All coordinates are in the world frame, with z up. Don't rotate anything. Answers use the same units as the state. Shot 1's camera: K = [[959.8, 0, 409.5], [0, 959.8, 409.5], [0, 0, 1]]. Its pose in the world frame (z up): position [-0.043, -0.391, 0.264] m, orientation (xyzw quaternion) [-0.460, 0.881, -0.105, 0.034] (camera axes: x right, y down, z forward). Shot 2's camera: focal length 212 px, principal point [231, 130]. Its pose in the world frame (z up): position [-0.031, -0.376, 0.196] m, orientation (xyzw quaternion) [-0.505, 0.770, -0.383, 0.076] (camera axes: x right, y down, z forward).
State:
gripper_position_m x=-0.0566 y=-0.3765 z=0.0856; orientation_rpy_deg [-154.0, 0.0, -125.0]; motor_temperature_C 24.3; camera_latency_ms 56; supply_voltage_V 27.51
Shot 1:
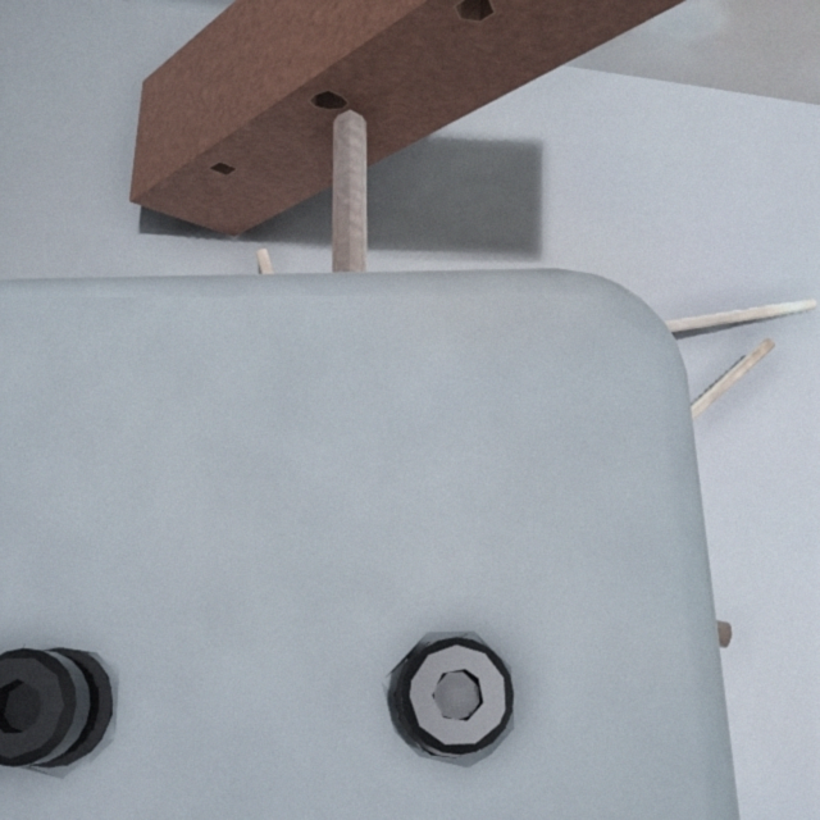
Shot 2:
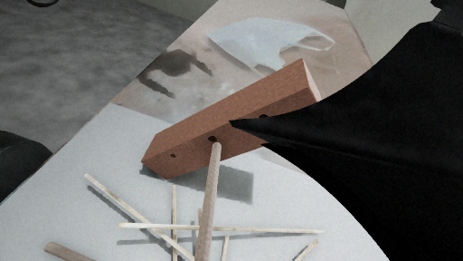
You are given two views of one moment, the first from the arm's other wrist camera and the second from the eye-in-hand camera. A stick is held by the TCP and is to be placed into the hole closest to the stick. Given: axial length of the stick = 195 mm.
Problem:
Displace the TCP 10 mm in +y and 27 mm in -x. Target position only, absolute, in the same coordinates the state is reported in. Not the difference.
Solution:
x=-0.0836 y=-0.3665 z=0.0856
